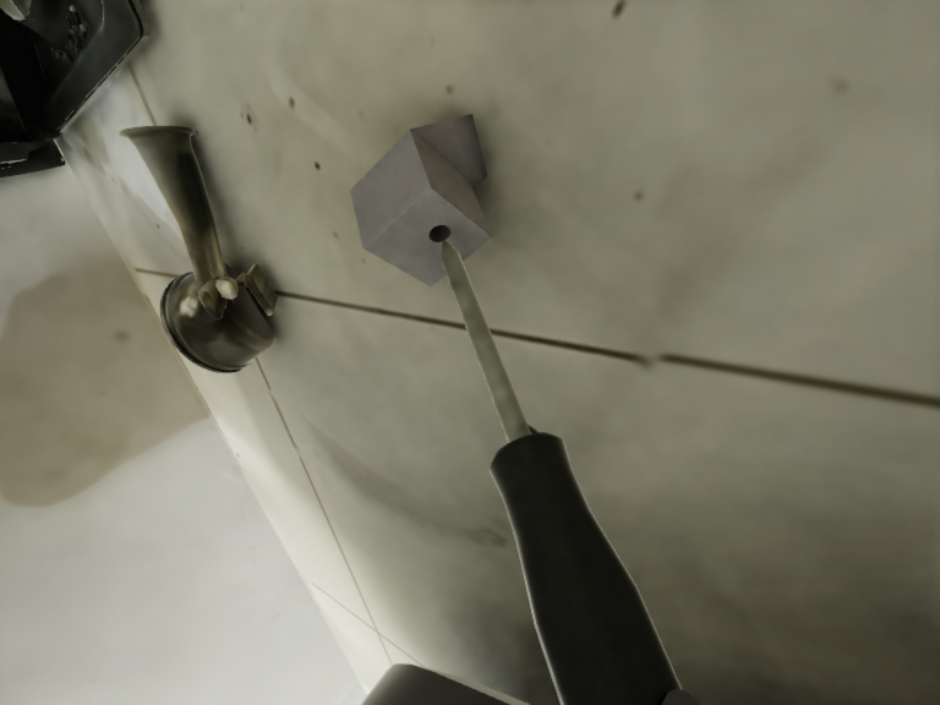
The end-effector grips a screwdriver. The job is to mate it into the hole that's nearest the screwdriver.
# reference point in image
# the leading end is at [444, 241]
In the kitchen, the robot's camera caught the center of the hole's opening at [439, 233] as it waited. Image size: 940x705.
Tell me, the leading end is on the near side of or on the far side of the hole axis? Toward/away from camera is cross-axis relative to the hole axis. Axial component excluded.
near side

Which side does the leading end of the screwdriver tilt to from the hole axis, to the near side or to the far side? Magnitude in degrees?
0 degrees

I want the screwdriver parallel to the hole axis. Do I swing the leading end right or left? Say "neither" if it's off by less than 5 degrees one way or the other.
neither

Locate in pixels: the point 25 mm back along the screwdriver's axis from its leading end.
[471, 312]

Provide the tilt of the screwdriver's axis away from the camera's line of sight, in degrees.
46

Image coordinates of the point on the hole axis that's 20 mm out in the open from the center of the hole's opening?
[458, 285]

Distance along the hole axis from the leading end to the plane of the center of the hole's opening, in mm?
6.7 mm

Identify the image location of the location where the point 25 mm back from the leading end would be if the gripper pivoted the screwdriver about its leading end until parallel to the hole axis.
[469, 312]

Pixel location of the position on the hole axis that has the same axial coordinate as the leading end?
[445, 250]

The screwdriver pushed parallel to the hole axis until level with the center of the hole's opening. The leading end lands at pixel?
[438, 225]
